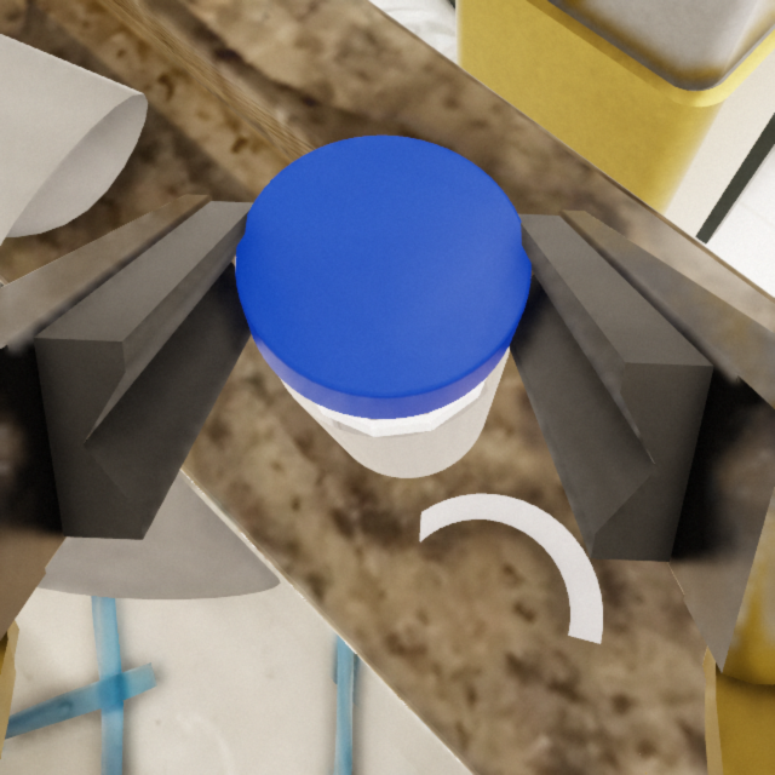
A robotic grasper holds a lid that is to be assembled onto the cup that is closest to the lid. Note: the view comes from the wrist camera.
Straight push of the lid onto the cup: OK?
No. Tilt the lid's rear end 7° left and 2° toward the camera, pivoting on its leading end. Move the lid 2 mm toward the camera. Then push it straight on.
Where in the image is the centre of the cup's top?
(389, 320)
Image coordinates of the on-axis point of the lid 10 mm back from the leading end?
(383, 257)
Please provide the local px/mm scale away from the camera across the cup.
5.2
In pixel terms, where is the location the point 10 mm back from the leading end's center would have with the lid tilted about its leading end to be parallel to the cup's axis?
(376, 261)
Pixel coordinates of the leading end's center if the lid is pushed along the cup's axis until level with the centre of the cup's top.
(388, 311)
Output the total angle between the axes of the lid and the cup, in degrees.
7°
